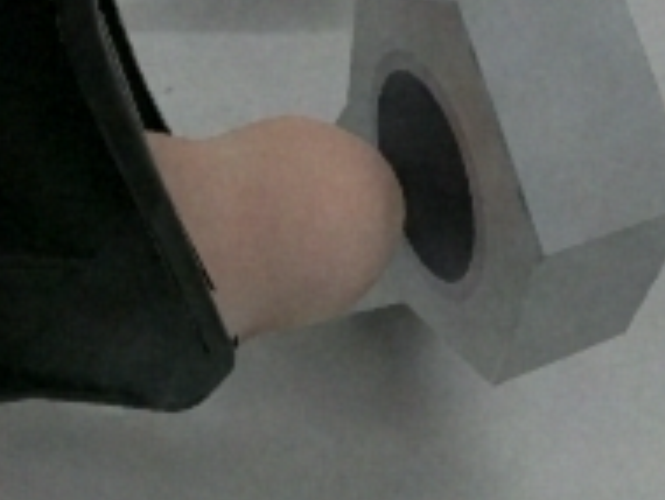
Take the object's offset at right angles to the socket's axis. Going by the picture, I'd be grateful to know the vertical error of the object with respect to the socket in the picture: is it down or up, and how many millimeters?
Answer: Down, 1.3 mm
